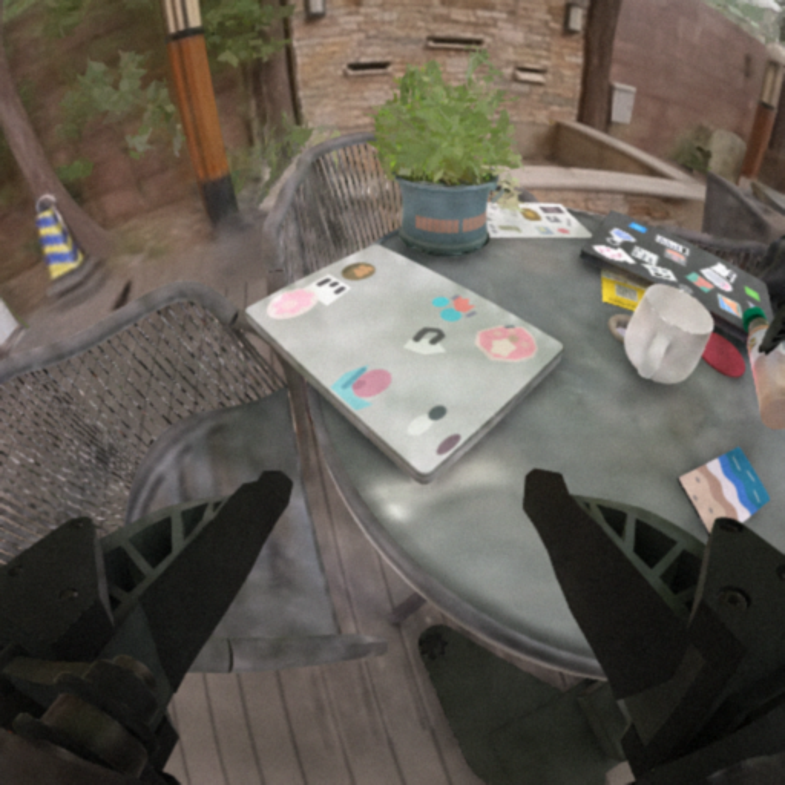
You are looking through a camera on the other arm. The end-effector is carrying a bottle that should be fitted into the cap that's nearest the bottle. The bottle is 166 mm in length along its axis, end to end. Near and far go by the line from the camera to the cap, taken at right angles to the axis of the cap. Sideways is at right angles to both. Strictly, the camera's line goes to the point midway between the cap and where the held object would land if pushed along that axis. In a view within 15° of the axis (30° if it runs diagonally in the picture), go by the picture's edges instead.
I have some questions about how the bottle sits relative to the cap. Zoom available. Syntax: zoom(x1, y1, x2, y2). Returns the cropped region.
zoom(625, 270, 785, 430)
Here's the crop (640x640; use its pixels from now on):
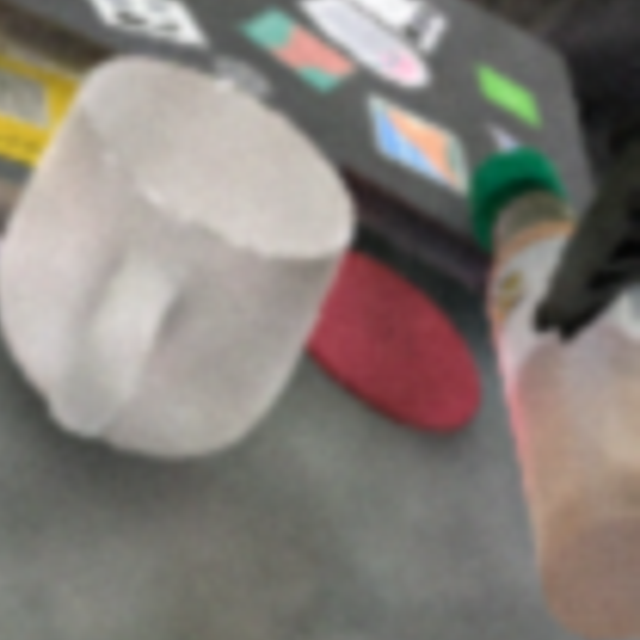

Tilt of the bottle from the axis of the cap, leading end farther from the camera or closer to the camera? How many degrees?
7.8° farther

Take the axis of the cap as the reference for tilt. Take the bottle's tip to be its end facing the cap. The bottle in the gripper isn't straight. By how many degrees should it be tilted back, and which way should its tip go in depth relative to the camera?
7.8°, tip toward the camera

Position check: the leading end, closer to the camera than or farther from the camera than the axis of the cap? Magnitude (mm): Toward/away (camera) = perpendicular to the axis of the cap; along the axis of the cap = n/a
Can't tell exactly from this view: probably between 13.0 mm closer and 1.0 mm farther. A closer look or another angle would help.

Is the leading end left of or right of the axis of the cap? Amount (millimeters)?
Unclear from this view: probably between 4.0 mm left and 7.0 mm right. A closer look or another angle would help.

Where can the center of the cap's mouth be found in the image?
[522, 220]

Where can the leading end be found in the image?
[537, 232]

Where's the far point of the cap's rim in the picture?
[531, 252]

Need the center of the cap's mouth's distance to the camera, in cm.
65.2 cm

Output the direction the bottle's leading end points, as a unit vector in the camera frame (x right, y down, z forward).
[0.48, -0.69, 0.54]

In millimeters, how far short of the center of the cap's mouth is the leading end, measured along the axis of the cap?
Hard to tell from this far: probably 2 to 68 mm. A closer look would settle it.

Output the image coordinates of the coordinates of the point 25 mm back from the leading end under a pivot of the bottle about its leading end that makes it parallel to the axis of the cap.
[550, 283]

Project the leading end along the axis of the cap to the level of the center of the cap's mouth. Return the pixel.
[529, 203]
